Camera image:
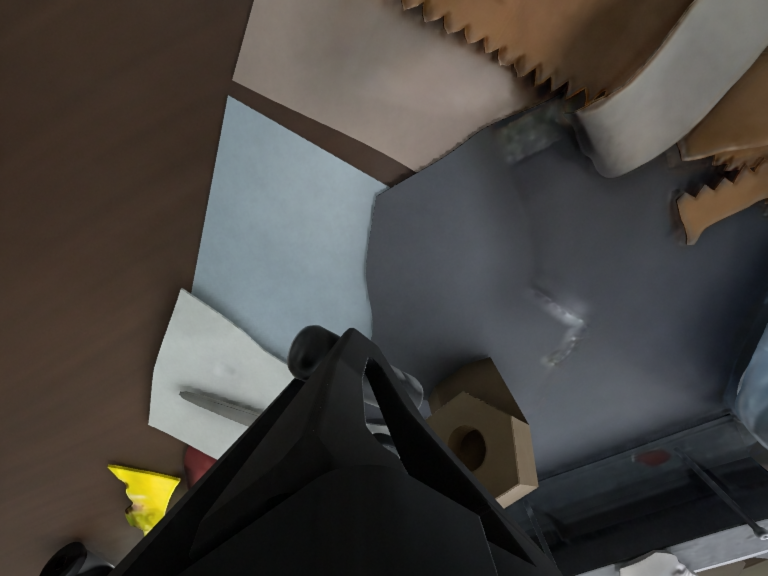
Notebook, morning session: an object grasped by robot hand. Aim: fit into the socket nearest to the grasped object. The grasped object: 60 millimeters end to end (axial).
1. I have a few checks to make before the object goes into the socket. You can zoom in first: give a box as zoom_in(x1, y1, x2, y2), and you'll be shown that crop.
zoom_in(330, 320, 550, 540)
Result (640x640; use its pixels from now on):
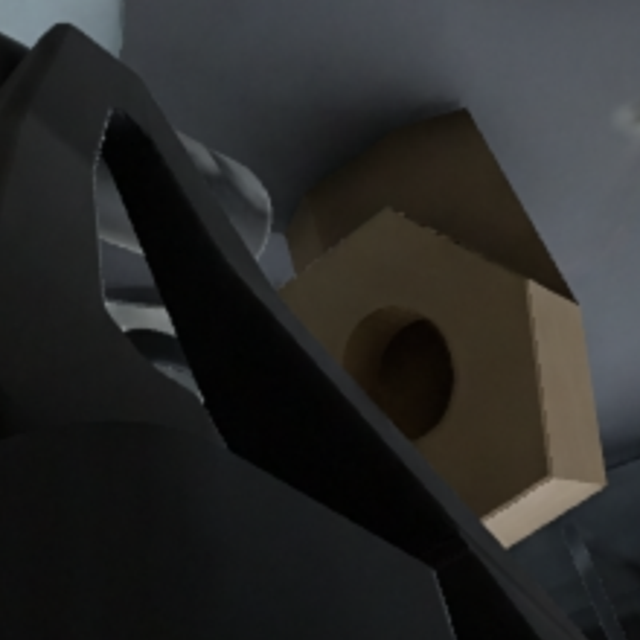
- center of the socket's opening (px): (395, 371)
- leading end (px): (236, 227)
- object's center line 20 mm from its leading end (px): (148, 189)
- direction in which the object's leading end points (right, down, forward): [0.64, 0.47, 0.61]
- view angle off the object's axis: 39.0°
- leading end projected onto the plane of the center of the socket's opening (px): (337, 268)
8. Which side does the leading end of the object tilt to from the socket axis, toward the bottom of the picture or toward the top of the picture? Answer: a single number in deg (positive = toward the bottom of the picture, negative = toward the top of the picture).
1.4
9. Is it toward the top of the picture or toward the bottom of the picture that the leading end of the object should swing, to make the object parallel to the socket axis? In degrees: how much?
1.4° up
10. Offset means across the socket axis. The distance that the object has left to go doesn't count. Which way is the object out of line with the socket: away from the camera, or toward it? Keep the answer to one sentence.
It is out of line away from the camera.
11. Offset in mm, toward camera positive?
-13.6 mm
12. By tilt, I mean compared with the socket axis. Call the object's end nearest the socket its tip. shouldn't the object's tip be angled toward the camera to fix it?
no
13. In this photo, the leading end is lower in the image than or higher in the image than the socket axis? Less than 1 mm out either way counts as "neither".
higher
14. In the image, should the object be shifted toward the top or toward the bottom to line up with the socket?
Toward the bottom
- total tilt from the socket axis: 3.4°
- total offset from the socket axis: 18.2 mm
